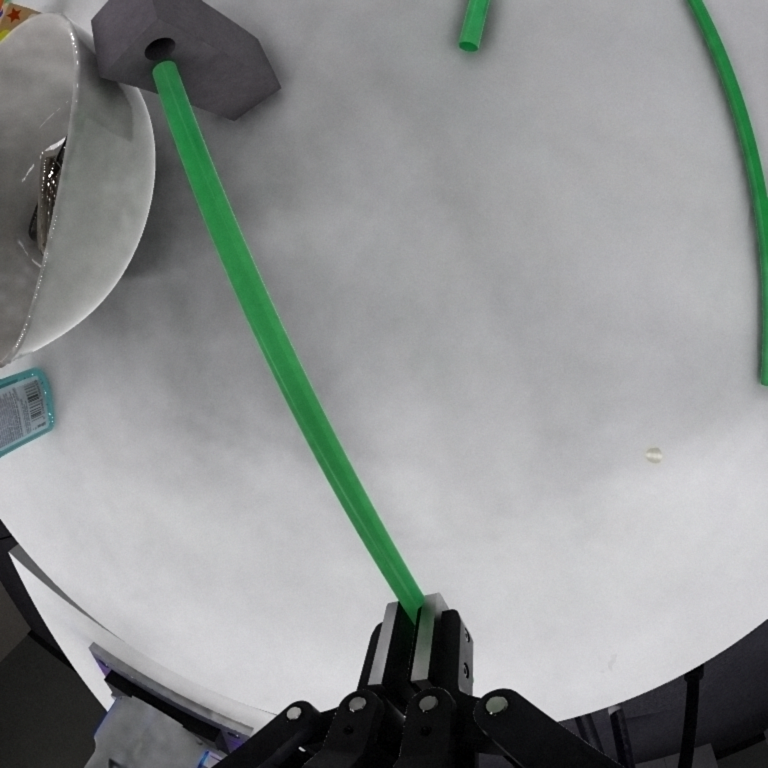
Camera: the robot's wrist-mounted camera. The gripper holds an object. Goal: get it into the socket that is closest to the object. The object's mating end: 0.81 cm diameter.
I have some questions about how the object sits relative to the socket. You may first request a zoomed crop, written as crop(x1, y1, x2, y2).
crop(130, 20, 260, 150)
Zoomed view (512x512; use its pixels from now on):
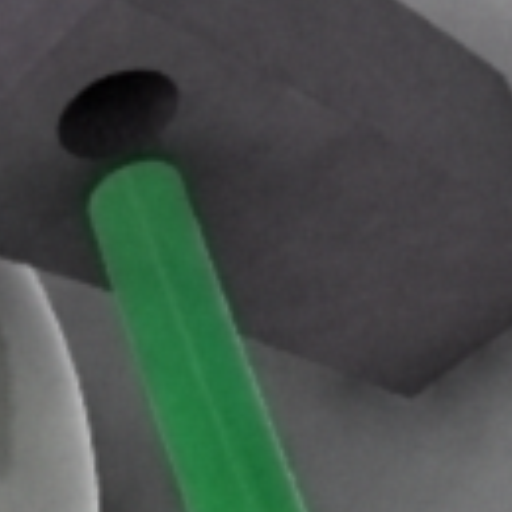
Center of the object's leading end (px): [134, 195]
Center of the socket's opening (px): [118, 115]
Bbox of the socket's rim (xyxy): [57, 68, 179, 159]
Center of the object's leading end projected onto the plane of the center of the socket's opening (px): [130, 180]
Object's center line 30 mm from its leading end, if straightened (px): [218, 444]
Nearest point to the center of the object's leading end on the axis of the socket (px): [122, 130]

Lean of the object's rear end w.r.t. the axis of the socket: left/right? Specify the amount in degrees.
Right, 1°

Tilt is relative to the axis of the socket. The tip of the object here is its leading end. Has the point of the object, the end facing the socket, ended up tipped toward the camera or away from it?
Away from it

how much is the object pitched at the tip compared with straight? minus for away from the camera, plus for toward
-2°

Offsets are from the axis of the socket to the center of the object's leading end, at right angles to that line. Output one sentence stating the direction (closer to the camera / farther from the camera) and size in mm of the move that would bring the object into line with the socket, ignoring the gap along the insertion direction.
Move it 8.6 mm closer to the camera.

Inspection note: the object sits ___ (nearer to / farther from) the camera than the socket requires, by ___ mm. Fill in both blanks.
Farther from, 8.6 mm
